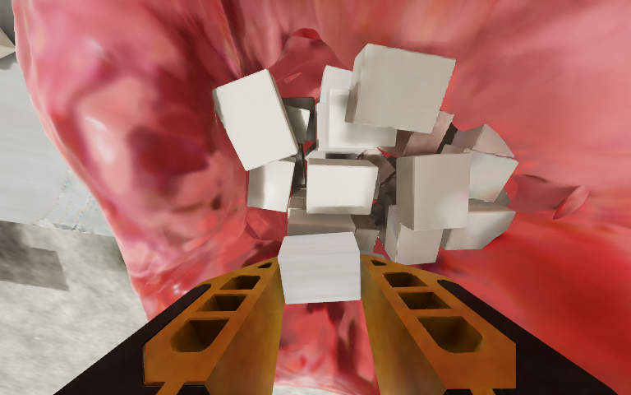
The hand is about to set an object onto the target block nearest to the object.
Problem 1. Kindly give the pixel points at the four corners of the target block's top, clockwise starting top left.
(287, 223), (356, 226), (348, 267), (286, 265)

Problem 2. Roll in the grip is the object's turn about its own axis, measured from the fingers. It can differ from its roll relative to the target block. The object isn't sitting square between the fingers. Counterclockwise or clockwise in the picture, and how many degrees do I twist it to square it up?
Clockwise, 2°

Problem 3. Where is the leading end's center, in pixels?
(320, 255)

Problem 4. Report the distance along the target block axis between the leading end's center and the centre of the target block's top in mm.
2.5 mm

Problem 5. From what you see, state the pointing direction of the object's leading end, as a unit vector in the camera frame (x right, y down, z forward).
[0.02, -0.32, 0.95]

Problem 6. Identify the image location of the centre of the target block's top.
(320, 246)

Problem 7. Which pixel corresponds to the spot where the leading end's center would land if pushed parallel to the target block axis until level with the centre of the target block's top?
(319, 252)

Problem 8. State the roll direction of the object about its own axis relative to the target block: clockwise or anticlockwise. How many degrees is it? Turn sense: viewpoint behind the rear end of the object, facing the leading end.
Anticlockwise, 10°

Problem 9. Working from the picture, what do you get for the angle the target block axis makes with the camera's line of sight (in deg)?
38°

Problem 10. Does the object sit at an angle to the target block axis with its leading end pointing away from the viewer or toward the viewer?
Away

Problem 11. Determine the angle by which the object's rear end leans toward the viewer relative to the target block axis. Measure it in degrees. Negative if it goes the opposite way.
+5

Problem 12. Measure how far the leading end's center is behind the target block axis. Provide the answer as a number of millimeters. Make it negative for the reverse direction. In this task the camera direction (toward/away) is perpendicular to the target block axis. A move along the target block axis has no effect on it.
+3.9

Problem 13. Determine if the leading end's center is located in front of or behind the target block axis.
Behind

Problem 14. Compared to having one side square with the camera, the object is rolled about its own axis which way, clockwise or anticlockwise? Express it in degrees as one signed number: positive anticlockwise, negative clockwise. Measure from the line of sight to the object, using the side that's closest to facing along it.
+4
